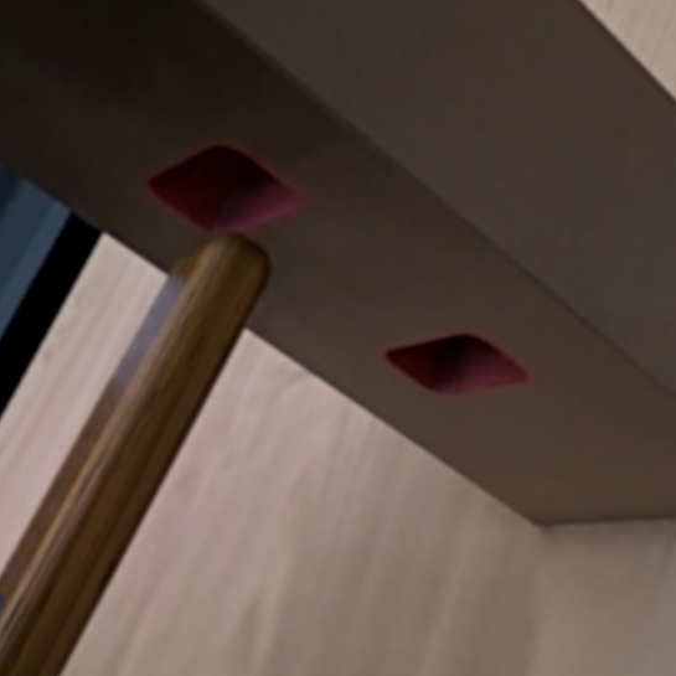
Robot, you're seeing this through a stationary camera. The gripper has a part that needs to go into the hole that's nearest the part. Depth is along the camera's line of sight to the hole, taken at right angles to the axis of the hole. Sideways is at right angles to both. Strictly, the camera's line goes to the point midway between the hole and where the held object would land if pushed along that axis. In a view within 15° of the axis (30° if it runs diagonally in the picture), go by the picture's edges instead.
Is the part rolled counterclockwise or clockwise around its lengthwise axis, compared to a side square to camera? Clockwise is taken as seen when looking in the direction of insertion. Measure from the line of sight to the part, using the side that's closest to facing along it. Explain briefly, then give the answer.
Across its leading end, its midline runs from (214, 234) to (254, 261)
Square to the camera, that would run from (212, 235) to (256, 259)
So it's rolled about 14° clockwise
So: Clockwise

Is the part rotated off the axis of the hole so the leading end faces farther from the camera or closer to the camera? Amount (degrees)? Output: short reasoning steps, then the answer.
If it were straight, the part would be seen about 63° from end-on
It's seen about 67° from end-on
Its rear end leans 67 - 63 = 4° farther from the camera, so its leading end points closer to the camera
So: Closer, 4 degrees

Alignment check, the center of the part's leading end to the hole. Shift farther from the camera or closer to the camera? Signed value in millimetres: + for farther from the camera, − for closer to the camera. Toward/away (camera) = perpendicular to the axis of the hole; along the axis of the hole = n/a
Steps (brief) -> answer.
Leading end at (234, 247), hole at (222, 193)
Gap along the axis ≈ 6.1 mm
Pushed straight in, it lands at (251, 212)
Its miss has a component of 3.8 px farther from the camera
Scale that way ≈ 3.5 px/mm
Offset = 3.8 / 3.5 = 1.1 mm
So: -1.1

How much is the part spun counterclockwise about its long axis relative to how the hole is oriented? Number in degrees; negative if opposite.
7

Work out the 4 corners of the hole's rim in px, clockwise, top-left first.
(139, 183), (225, 138), (310, 203), (219, 240)

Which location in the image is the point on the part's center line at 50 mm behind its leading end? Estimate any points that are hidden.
(44, 593)

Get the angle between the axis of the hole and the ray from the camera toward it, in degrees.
61 degrees

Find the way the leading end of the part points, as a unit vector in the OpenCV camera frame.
[0.36, -0.82, 0.45]
